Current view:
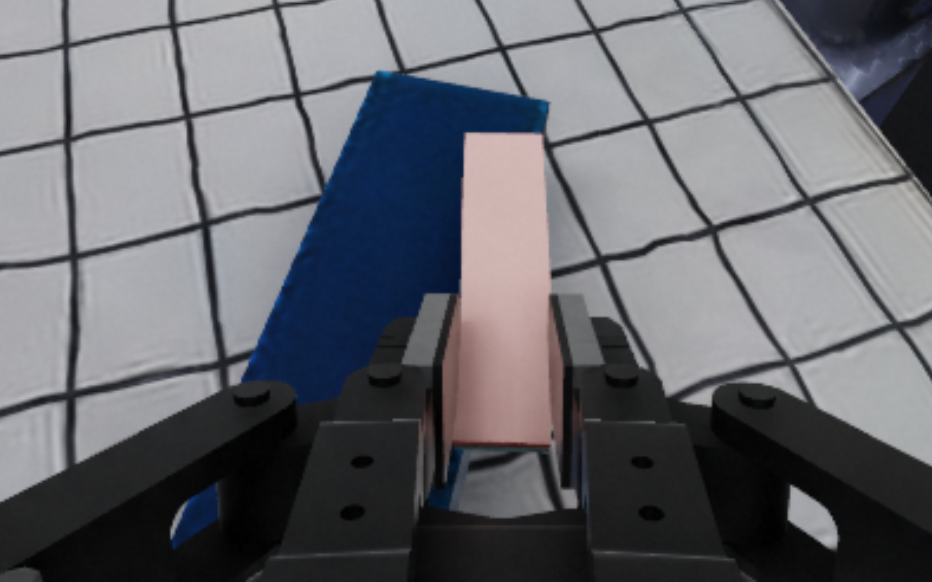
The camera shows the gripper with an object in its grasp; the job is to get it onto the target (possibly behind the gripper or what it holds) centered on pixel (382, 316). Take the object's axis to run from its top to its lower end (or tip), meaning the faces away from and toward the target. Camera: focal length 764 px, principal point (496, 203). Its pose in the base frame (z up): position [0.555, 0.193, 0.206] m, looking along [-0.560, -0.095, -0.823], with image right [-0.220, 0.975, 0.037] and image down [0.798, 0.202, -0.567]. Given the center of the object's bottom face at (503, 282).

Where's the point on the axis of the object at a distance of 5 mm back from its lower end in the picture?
(503, 274)

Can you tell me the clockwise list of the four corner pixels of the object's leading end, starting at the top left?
(465, 142), (544, 142), (549, 452), (454, 451)

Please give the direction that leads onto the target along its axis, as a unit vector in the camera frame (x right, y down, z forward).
[-0.04, 0.57, 0.82]

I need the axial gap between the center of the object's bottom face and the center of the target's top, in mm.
15.1 mm

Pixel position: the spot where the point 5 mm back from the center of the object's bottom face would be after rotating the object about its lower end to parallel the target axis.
(504, 271)

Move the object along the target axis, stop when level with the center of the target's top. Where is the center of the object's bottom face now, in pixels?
(501, 312)

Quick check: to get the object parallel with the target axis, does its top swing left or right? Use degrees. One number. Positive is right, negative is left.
4

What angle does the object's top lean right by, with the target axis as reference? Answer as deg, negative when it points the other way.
-4

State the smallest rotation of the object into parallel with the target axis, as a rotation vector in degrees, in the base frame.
[-2, -8, 0]

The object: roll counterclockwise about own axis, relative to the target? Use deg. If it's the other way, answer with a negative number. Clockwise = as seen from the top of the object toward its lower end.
12

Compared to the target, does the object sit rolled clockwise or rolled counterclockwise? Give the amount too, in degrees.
Counterclockwise, 12°

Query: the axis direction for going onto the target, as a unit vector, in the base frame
[0.00, 0.00, -1.00]

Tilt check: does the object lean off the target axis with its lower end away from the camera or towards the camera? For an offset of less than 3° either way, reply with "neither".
Away

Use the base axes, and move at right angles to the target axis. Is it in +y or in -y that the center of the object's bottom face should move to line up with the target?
-y

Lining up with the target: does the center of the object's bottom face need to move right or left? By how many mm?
Left, 28.6 mm

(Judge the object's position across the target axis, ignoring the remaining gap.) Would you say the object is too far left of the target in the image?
No
